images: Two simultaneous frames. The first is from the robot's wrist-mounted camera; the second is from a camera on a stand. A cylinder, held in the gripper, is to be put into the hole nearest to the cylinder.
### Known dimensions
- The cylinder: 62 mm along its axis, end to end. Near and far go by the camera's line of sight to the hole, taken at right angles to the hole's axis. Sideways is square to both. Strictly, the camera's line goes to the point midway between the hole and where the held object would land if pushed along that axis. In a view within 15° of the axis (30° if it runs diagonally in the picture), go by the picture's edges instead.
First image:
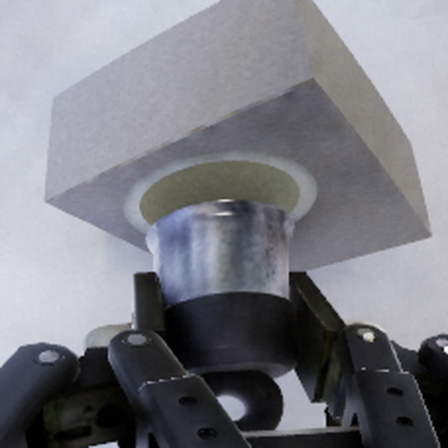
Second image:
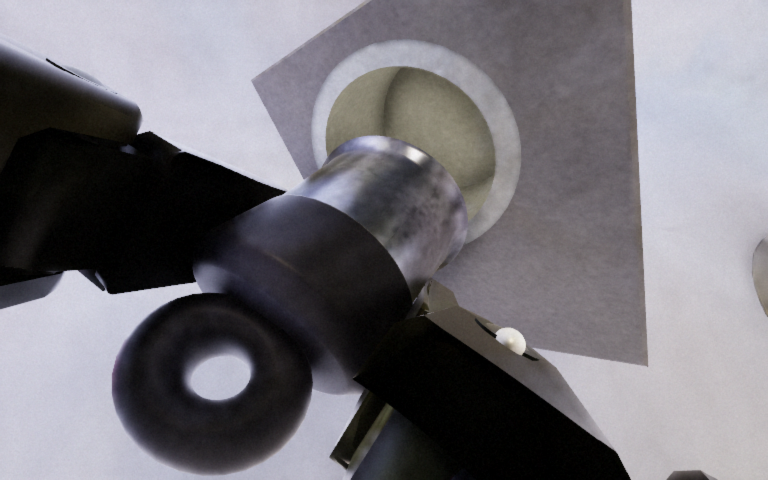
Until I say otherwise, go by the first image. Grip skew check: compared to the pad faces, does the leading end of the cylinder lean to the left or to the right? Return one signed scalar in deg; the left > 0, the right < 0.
-2
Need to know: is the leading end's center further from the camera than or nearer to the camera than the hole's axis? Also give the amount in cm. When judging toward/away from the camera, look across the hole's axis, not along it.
1.3 cm further
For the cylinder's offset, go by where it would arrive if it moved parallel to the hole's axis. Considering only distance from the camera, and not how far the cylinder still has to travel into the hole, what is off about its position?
It is too far from the camera
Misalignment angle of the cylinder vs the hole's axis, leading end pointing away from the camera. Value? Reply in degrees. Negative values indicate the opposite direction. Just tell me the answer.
0
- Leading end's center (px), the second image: [386, 212]
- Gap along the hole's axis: 0.3 cm
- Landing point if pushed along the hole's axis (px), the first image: [219, 225]
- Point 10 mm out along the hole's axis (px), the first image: [222, 236]
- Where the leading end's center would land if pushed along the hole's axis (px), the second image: [391, 207]
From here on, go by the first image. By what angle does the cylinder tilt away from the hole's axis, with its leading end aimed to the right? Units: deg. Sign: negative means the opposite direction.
0
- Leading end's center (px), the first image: [220, 235]
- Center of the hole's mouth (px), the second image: [399, 164]
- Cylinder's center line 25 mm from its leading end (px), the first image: [225, 317]
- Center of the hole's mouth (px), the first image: [219, 204]
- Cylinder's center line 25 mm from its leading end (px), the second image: [326, 274]
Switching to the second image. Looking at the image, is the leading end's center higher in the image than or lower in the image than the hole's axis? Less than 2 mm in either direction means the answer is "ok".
Lower
